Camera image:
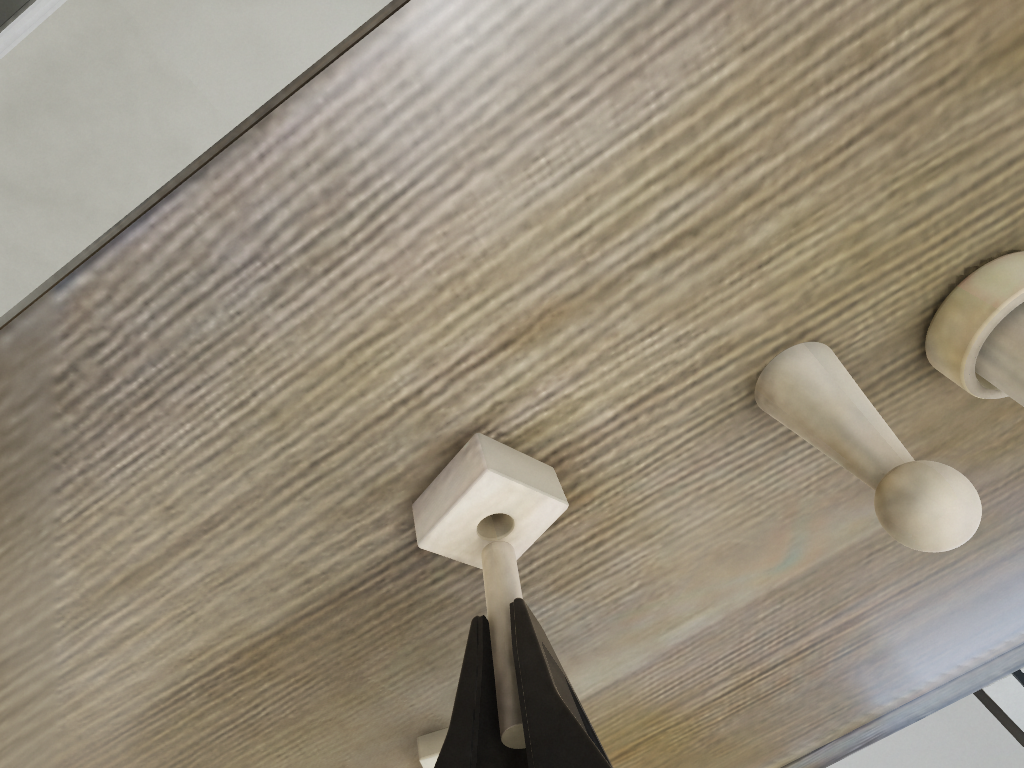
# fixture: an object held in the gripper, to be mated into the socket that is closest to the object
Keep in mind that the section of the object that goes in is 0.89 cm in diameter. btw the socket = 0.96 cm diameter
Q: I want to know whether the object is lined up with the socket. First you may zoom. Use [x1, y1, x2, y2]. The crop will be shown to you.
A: [370, 460, 600, 690]
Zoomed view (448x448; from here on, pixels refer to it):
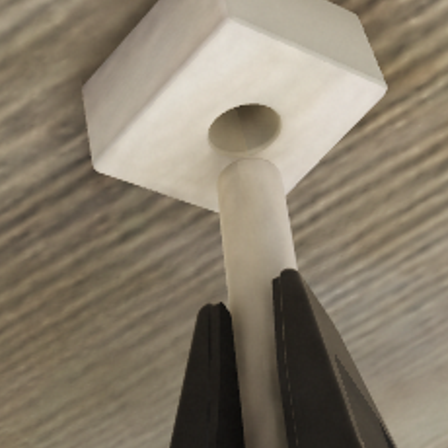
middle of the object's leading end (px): (248, 179)
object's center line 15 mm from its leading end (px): (262, 269)
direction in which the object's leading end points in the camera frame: [-0.13, -0.52, 0.84]
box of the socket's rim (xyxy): [209, 106, 280, 158]
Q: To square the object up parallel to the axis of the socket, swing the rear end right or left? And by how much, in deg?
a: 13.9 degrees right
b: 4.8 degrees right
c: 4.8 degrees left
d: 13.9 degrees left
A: b
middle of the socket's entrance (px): (245, 132)
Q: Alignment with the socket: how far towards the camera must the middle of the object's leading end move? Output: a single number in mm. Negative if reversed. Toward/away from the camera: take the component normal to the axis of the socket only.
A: 5.1
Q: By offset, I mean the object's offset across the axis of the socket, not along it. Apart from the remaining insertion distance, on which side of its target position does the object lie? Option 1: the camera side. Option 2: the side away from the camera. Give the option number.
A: 2
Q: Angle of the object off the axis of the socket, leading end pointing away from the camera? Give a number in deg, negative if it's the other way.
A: 4.8
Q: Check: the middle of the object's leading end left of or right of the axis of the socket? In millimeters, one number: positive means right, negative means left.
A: -1.2
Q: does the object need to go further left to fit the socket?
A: no
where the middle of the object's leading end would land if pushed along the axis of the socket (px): (243, 159)
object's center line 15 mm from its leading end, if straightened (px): (274, 272)
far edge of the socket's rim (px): (251, 156)
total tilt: 6.7 degrees
